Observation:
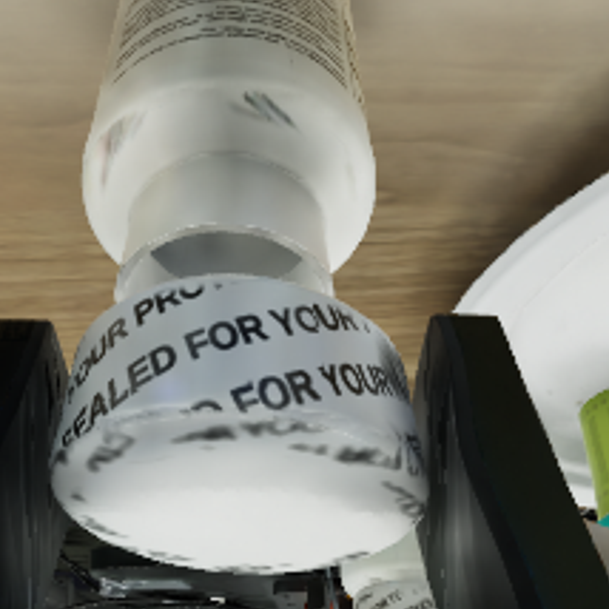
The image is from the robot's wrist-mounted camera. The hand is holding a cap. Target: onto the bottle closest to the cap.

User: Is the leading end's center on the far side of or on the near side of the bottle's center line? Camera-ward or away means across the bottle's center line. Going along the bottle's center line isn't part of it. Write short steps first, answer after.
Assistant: Leading end at (239, 381), bottle at (224, 306)
Gap along the axis ≈ 17.4 mm
Pushed straight on, it lands at (240, 272)
Its miss has a component of 34.4 px to the near side
Scale that way ≈ 4.92 px/mm
Offset = 34.4 / 4.92 = 7.0 mm
Answer: near side
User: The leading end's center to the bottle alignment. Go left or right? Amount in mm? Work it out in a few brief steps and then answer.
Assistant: Leading end at (239, 381), bottle at (224, 306)
Gap along the axis ≈ 17.4 mm
Pushed straight on, it lands at (240, 272)
Its miss has a component of 15.5 px right
Scale that way ≈ 7.33 px/mm
Offset = 15.5 / 7.33 = 2.1 mm
Answer: left, 2.1 mm
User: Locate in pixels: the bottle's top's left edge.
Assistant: (114, 304)
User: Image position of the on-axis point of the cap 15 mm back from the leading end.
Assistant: (235, 497)
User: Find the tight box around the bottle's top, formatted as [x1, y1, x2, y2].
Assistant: [114, 224, 334, 369]
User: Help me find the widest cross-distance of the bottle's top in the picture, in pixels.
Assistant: 220 px
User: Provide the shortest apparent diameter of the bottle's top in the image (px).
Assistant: 145 px
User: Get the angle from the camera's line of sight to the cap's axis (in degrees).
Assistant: 54 deg
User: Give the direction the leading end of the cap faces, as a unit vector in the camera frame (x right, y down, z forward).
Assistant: [0.04, -0.81, 0.59]
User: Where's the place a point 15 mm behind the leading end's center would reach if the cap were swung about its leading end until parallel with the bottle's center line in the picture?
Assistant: (237, 499)
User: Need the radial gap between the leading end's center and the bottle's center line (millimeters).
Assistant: 7.3 mm
